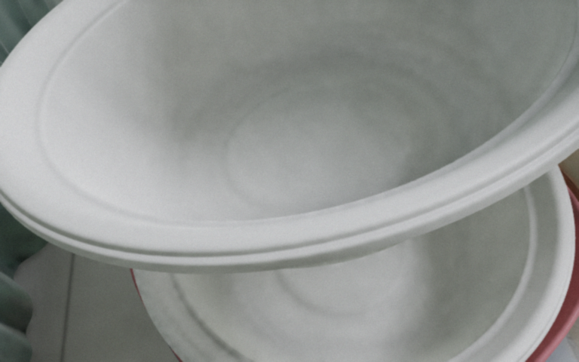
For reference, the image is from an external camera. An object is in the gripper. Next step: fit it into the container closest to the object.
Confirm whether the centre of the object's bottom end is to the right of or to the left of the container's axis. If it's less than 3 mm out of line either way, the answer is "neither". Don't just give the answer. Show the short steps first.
Leading end at [319, 140], container at [340, 186]
Gap along the axis ≈ 21.7 mm
Pushed straight in, it lands at [322, 182]
Its miss has a component of 18.3 px to the left
Scale that way ≈ 3.14 px/mm
Offset = 18.3 / 3.14 = 5.8 mm
Answer: left
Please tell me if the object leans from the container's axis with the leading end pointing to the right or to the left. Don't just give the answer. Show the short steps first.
Leading end at [319, 140]
30 mm back along its center line: [296, 48]
If it were straight, that would be at [313, 58]
The difference has a component of 18.1 px to the left
At about 4.26 px/mm, that's 18.1 / 4.26 = 4.2 mm
Its upper end leans asin(4.2 / 30) = 8° that way, so its leading end points to the right
Answer: right
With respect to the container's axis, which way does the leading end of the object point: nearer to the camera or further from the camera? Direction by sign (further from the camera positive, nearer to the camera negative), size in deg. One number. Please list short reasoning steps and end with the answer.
If it were straight, the object would be seen about 39° from end-on
It's seen about 49° from end-on
Its upper end leans 49 - 39 = 10° further from the camera, so its leading end points nearer to the camera
Answer: -10
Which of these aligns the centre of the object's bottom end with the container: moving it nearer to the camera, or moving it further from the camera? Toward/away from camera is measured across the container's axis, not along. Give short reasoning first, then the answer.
Leading end at [319, 140], container at [340, 186]
Gap along the axis ≈ 21.7 mm
Pushed straight in, it lands at [322, 182]
Its miss has a component of 4.8 px further from the camera
Scale that way ≈ 2.62 px/mm
Offset = 4.8 / 2.62 = 1.8 mm
Answer: nearer
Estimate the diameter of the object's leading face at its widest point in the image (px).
283
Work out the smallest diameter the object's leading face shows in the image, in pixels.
189
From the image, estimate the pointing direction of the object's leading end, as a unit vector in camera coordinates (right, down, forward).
[0.23, 0.67, 0.70]
